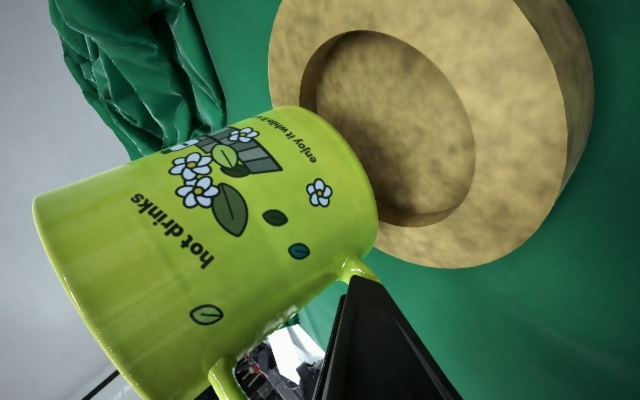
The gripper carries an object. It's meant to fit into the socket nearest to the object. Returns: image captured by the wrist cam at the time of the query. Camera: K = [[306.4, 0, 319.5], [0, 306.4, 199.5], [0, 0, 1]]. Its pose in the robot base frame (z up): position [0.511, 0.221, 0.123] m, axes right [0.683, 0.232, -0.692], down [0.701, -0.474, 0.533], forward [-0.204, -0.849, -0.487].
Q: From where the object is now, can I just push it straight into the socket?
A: Not yet. Tilt the object's rear end 5 degrees toward the bottom of the picture, pivoting on its leading end. Shift the object 31.9 mm nearer to the camera. Then guide it straight in.
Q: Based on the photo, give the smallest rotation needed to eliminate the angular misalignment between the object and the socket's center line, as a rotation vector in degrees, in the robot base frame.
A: [2, 5, 0]
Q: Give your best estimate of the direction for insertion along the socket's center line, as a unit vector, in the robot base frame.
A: [0.00, 0.00, -1.00]
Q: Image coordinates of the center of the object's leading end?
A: [315, 186]
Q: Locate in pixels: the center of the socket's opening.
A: [370, 143]
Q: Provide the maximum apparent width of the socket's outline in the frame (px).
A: 213
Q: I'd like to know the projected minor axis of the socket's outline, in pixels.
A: 155
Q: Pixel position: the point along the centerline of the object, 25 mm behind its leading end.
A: [275, 210]
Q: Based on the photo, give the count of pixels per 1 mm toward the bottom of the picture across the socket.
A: 2.3
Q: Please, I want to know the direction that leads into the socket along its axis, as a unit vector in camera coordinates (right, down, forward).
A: [0.69, -0.53, 0.49]
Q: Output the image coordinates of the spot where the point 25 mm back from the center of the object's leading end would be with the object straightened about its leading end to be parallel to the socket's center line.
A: [277, 214]
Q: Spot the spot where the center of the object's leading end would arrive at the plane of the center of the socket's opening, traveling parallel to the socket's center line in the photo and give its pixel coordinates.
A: [337, 170]
